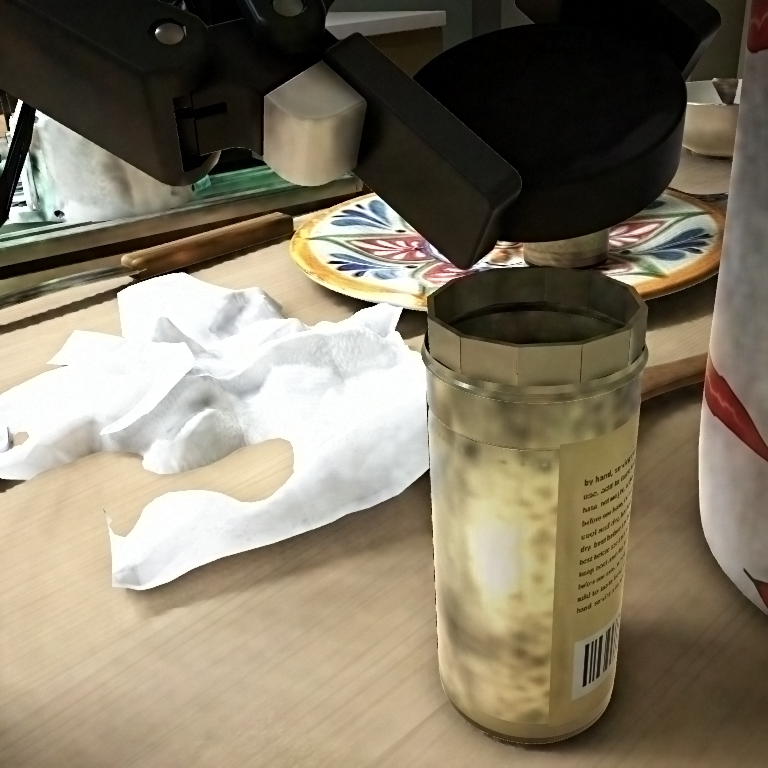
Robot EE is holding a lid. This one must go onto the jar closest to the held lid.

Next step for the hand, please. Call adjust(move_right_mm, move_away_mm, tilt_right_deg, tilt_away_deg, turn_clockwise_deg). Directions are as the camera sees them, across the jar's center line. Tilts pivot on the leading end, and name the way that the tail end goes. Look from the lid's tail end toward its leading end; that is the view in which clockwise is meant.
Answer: adjust(-0.2, 0.2, 2, 24, 0)
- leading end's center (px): (537, 151)
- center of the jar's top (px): (533, 301)
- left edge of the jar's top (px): (425, 301)
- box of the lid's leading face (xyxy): [403, 75, 680, 243]
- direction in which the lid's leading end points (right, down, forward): [0.16, 0.62, 0.77]
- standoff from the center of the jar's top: 30 mm
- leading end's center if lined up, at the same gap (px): (536, 151)
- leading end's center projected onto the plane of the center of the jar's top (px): (534, 302)
